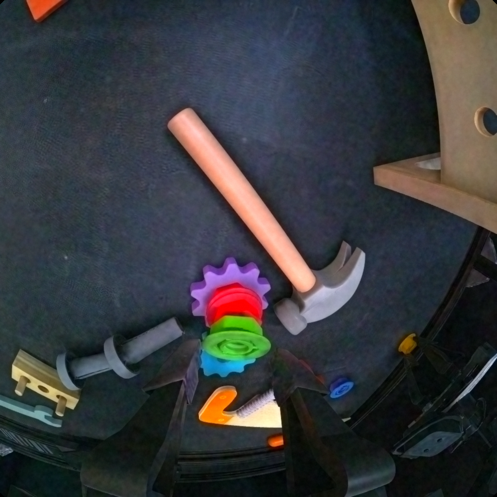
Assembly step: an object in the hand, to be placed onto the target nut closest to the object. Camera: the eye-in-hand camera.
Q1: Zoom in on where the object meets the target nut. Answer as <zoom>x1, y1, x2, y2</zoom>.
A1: <zoom>190, 270, 290, 370</zoom>
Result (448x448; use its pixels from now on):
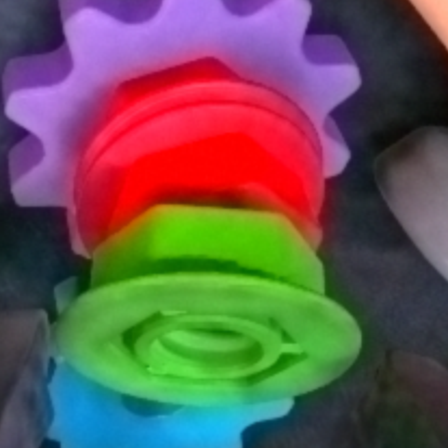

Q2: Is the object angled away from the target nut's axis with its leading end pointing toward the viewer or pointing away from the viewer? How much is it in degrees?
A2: Toward, 15°

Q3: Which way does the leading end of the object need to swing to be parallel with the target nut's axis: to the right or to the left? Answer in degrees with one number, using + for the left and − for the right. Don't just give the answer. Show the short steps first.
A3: Leading end at (209, 258)
10 mm back along its center line: (207, 334)
If it were straight, that would be at (227, 318)
The difference has a component of 24.5 px to the left
At about 8.87 px/mm, that's 24.5 / 8.87 = 2.8 mm
Its tail end leans asin(2.8 / 10) = 16° that way, so its leading end points to the right
Answer: +16

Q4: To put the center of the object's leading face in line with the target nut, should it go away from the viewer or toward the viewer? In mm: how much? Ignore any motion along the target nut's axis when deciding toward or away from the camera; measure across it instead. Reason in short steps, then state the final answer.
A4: Leading end at (209, 258), target nut at (220, 265)
Gap along the axis ≈ 5.6 mm
Pushed straight on, it lands at (200, 228)
Its miss has a component of 41.8 px toward the viewer
Scale that way ≈ 5.67 px/mm
Offset = 41.8 / 5.67 = 7.4 mm
Answer: Away, 7.4 mm

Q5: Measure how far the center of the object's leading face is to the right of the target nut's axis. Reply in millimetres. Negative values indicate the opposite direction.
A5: -1.0

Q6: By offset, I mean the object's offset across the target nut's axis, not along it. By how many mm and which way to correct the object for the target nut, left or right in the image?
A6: 1.0 mm right

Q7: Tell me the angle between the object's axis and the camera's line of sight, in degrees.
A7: 61°

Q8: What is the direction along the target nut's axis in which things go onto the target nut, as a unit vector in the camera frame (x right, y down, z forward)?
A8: [-0.24, -0.41, 0.88]
